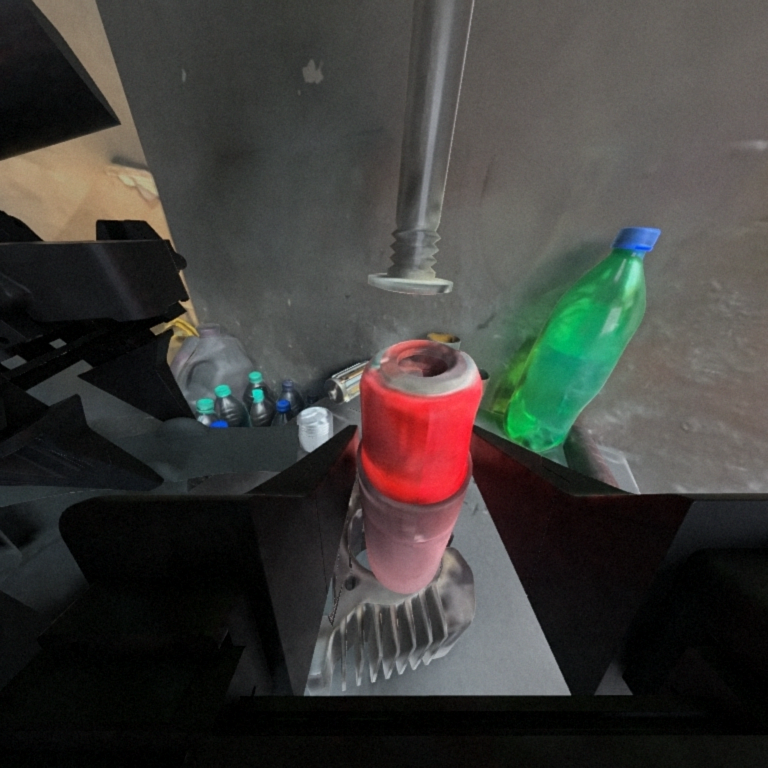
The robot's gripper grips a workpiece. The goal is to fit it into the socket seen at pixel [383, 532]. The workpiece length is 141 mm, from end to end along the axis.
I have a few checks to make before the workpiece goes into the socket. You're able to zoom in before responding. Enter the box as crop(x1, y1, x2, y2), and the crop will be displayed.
crop(260, 240, 690, 670)
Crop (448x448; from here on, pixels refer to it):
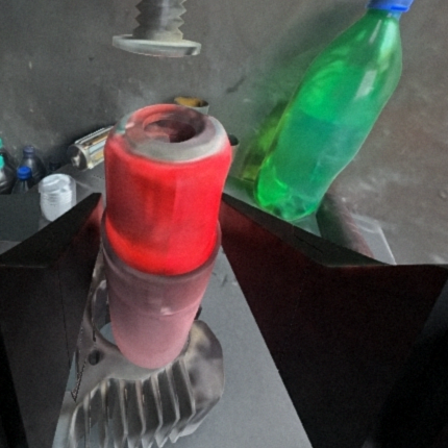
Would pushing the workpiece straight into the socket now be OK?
No. Tilt the workpiece's upper end 3.6° to the right and 6.2° away from the viewer, pivoting on its leading end. Shift the workpiece 14.7 mm to the left and 8.0 mm away from the viewer. Then guide it straight in.
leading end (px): (149, 320)
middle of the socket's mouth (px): (128, 304)
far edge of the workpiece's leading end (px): (154, 283)
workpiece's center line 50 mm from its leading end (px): (153, 280)
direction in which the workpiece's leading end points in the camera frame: [0.00, 0.81, 0.59]
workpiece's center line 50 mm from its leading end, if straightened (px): (161, 271)
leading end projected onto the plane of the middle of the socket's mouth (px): (148, 324)
